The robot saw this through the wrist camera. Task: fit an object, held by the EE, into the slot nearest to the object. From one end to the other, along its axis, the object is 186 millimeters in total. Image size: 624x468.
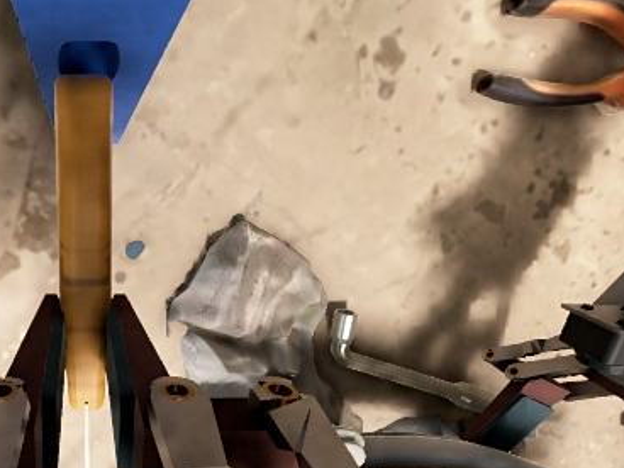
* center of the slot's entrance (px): (88, 66)
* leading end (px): (83, 78)
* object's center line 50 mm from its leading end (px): (84, 246)
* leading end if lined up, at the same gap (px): (88, 81)
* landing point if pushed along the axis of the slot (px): (83, 62)
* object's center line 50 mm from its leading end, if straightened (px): (85, 249)
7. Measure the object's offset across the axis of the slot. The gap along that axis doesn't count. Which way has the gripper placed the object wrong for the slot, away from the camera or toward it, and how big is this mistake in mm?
Toward the camera, 4 mm.
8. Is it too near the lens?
Yes
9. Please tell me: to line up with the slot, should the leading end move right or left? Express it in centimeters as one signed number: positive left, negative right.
-0.2
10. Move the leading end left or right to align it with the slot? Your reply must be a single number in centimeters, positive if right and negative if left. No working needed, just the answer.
0.2
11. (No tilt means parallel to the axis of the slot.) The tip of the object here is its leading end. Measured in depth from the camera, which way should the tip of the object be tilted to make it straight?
Away from the camera
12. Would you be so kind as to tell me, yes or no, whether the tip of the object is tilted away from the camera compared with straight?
No
